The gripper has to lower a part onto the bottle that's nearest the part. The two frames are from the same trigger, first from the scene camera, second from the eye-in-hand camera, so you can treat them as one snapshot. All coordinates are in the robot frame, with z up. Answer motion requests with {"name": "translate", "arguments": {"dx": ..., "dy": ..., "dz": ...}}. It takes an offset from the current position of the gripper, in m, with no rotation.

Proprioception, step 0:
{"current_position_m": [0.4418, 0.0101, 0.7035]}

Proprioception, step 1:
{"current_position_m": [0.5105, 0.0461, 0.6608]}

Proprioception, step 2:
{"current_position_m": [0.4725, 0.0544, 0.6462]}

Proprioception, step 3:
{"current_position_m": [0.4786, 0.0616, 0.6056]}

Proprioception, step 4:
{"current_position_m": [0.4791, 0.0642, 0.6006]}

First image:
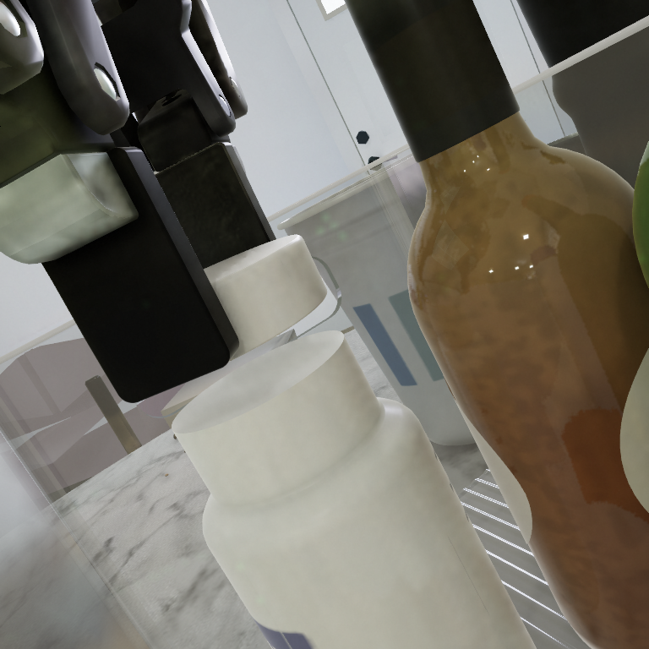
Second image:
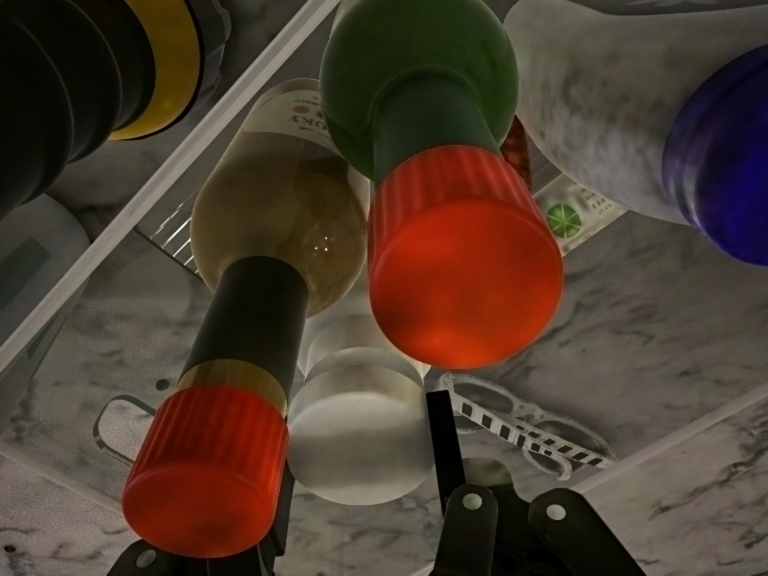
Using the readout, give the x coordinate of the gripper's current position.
0.4791 m

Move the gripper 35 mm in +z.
{"name": "translate", "arguments": {"dx": 0.0000, "dy": 0.0000, "dz": 0.0350}}

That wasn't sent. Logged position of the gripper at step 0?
[0.4418, 0.0101, 0.7035]
